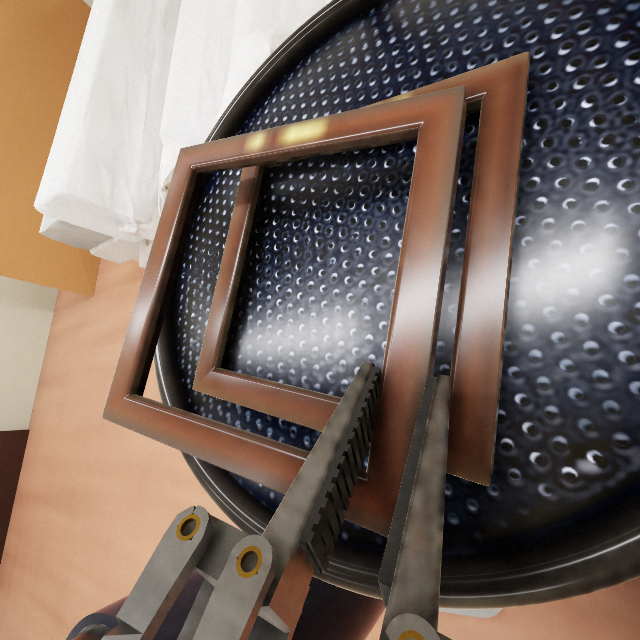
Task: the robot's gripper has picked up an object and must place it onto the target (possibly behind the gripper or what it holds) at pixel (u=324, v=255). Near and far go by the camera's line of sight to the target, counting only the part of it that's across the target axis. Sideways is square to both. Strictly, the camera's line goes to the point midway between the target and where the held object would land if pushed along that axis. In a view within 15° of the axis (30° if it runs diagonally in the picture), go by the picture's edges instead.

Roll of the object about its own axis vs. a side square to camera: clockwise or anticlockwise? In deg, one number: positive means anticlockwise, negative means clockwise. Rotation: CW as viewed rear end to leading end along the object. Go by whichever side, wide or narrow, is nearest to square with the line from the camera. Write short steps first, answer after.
Across its leading end, its midline runs from [232, 459] to [302, 142]
Square to the camera, that would run from [189, 430] to [351, 142]
So it's rolled about 21° anticlockwise
=> 21
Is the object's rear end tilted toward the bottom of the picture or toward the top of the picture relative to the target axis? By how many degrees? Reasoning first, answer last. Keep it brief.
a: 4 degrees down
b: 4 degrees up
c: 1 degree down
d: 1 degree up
Leading end at [270, 287]
10 mm back along its center line: [259, 281]
If it were straight, that would be at [257, 281]
The difference has a component of 1.4 px toward the top of the picture
At about 1.92 px/mm, that's 1.4 / 1.92 = 0.7 mm
Its rear end leans asin(0.7 / 10) = 4° that way, so its leading end points toward the bottom of the picture
=> b
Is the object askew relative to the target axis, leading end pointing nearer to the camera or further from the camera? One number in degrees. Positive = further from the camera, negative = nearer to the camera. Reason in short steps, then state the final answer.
Leading end at [270, 287]
10 mm back along its center line: [259, 281]
If it were straight, that would be at [257, 281]
The difference has a component of 1.4 px nearer to the camera
At about 1.34 px/mm, that's 1.4 / 1.34 = 1.0 mm
Its rear end leans asin(1.0 / 10) = 6° that way, so its leading end points further from the camera
=> 6
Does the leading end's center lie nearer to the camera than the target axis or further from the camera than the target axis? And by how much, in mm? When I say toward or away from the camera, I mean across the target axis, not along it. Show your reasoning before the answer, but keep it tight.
Leading end at [270, 287], target at [324, 255]
Gap along the axis ≈ 13.7 mm
Pushed straight on, it lands at [285, 294]
Its miss has a component of 14.9 px further from the camera
Scale that way ≈ 1.34 px/mm
Offset = 14.9 / 1.34 = 11.1 mm
=> Further, 11.1 mm
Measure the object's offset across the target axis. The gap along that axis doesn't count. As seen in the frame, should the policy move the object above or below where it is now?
Above
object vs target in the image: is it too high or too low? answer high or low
low
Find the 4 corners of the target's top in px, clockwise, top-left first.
[247, 145], [532, 47], [490, 489], [190, 390]
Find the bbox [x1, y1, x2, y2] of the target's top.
[190, 47, 532, 489]
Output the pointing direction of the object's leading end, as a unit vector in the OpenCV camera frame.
[0.42, 0.23, 0.88]
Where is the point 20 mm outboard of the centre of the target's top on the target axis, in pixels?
[304, 240]
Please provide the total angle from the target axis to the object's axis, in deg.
7 degrees
